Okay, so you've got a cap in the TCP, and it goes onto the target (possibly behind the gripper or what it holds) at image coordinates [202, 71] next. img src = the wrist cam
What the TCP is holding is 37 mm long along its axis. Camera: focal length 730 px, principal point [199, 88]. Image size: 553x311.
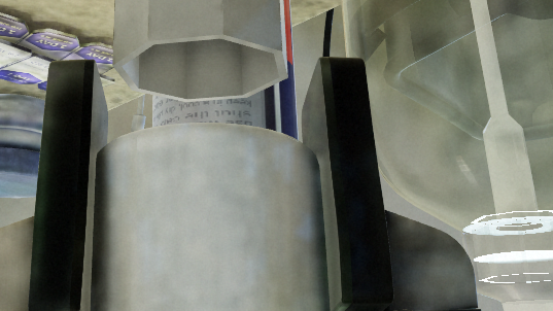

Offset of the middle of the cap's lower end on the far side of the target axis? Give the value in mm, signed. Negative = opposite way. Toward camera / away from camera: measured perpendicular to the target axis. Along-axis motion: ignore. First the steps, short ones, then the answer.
Leading end at [205, 158], target at [202, 71]
Gap along the axis ≈ 15.7 mm
Pushed straight on, it lands at [204, 66]
Its miss has a component of 5.0 px nearer to the camera
Scale that way ≈ 2.28 px/mm
Offset = 5.0 / 2.28 = 2.2 mm
So: -2.2

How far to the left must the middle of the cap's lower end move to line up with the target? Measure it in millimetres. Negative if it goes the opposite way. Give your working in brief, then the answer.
Leading end at [205, 158], target at [202, 71]
Gap along the axis ≈ 15.7 mm
Pushed straight on, it lands at [204, 66]
Its miss has a component of 2.4 px to the right
Scale that way ≈ 5.97 px/mm
Offset = 2.4 / 5.97 = 0.4 mm
So: 0.4

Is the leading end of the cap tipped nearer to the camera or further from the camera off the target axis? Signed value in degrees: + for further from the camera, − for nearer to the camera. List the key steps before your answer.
If it were straight, the cap would be seen about 74° from end-on
It's seen about 71° from end-on
Its back end leans 74 - 71 = 3° nearer to the camera, so its leading end points further from the camera
So: 3

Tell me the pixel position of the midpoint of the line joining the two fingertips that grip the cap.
[204, 82]

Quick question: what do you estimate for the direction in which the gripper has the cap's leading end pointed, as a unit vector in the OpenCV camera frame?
[0.00, -0.91, 0.42]

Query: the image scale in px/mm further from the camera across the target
2.2

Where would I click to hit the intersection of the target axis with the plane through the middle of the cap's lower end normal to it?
[203, 161]

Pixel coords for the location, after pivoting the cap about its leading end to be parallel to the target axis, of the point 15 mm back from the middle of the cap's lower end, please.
[207, 254]

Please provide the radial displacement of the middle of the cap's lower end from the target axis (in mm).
2.2
